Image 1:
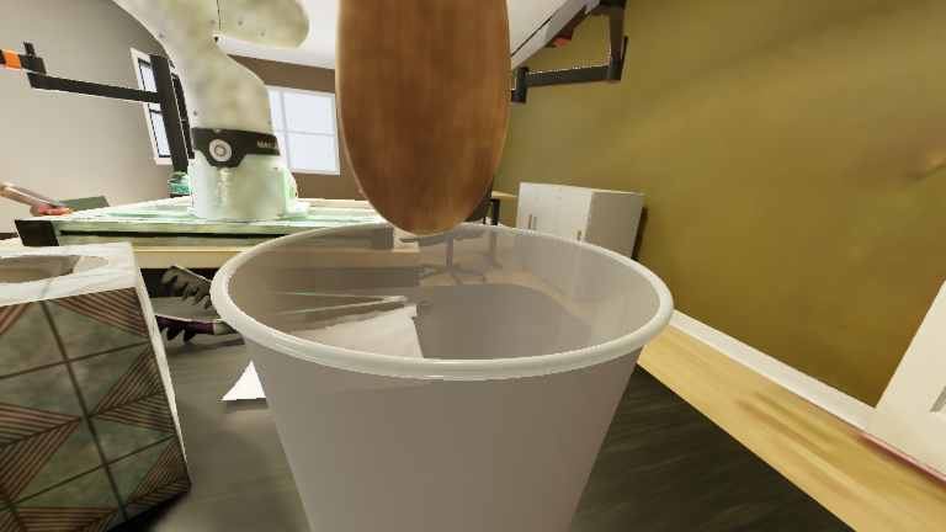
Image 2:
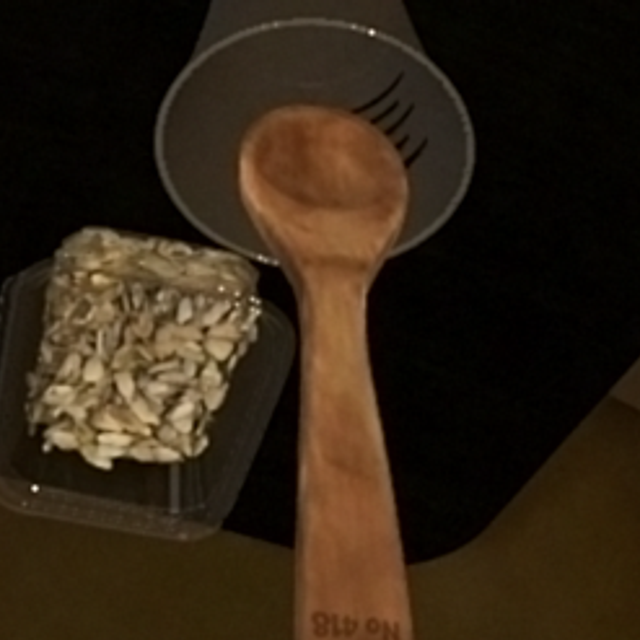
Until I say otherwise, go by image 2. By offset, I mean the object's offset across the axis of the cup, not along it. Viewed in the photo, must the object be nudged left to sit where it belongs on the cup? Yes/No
Yes

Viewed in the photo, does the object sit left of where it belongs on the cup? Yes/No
No

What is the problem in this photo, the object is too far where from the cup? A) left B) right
B

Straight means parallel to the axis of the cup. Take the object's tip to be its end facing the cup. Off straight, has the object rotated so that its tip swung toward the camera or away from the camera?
Away from the camera

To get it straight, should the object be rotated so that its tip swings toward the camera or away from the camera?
Toward the camera

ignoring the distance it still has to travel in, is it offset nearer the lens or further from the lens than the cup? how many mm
nearer the lens, 16 mm
